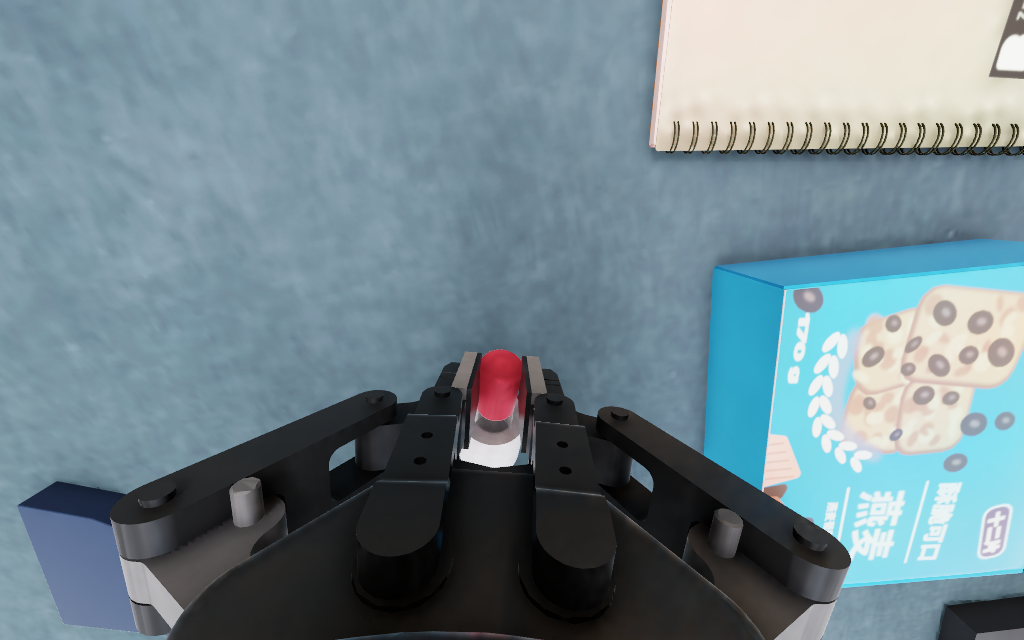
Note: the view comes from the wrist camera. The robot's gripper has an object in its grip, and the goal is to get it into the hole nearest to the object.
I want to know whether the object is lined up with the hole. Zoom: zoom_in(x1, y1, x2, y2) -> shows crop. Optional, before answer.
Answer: zoom_in(460, 340, 560, 440)
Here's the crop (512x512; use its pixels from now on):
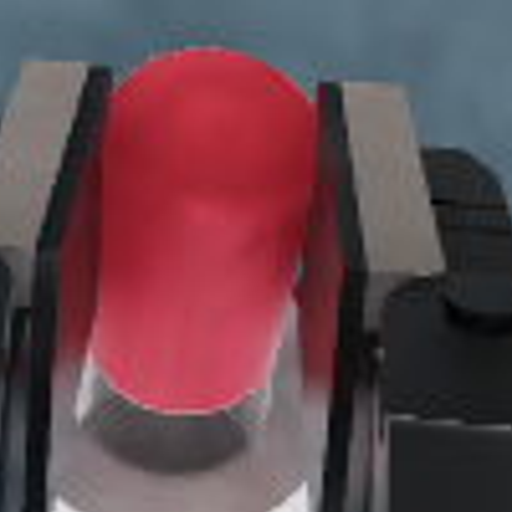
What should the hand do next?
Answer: It's lined up and straight, so push it straight in.
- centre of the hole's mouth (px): (170, 385)
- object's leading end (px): (181, 334)
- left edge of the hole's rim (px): (70, 371)
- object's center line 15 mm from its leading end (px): (197, 231)
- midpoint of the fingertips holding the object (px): (204, 220)
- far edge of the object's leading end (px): (192, 254)
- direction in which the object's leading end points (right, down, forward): [-0.12, 0.73, 0.68]
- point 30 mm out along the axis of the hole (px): (199, 179)
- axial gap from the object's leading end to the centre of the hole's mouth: 8 mm
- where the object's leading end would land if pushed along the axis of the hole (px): (174, 386)
